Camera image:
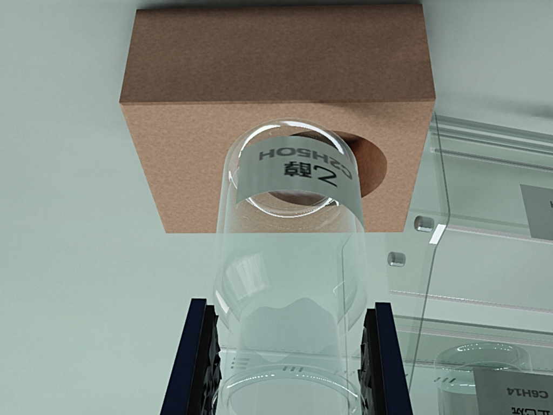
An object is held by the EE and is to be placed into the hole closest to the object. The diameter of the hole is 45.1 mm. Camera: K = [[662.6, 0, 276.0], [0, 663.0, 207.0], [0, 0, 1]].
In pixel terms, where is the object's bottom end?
(290, 170)
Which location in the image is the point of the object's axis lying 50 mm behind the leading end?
(288, 286)
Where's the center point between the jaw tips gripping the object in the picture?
(290, 340)
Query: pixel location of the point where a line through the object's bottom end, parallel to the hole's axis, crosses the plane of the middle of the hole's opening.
(290, 157)
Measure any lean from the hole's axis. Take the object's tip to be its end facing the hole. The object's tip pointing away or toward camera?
away
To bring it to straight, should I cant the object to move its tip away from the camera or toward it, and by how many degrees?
Tip toward the camera, 14.7°
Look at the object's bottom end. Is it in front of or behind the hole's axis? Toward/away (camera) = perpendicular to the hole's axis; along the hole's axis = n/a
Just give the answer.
in front
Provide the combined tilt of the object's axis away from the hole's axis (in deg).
14.7°
